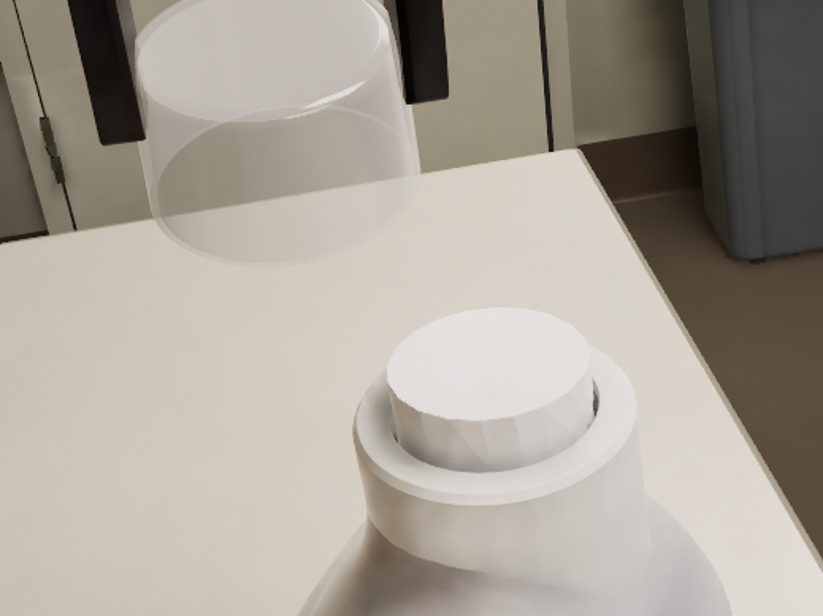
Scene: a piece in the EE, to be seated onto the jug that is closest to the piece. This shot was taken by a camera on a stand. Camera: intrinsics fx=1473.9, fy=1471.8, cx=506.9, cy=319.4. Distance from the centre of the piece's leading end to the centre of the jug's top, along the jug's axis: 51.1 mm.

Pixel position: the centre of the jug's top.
(487, 359)

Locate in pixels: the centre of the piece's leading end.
(286, 181)

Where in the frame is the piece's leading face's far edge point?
(282, 107)

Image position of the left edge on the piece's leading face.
(147, 196)

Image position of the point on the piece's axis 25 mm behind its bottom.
(265, 51)

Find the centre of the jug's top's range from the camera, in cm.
28.9 cm

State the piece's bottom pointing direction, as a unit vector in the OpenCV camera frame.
[0.03, 0.75, 0.66]

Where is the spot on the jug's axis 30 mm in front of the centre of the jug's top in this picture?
(473, 225)

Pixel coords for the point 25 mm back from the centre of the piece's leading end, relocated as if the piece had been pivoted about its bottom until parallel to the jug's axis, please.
(261, 39)

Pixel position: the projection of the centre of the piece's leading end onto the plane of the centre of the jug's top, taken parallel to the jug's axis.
(330, 427)

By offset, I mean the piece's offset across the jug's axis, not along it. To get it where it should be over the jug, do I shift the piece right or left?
right

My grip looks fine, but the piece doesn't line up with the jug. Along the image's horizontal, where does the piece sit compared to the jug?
To the left of it.

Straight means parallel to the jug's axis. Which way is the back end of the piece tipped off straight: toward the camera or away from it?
The back end is tipped toward the camera.

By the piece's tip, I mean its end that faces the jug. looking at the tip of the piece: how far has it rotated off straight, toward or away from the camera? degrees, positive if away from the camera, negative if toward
+10°

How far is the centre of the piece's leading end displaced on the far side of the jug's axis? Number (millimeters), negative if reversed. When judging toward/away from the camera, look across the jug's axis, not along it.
-15

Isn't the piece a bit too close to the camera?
Yes

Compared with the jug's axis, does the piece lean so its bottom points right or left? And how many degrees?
Left, 1°
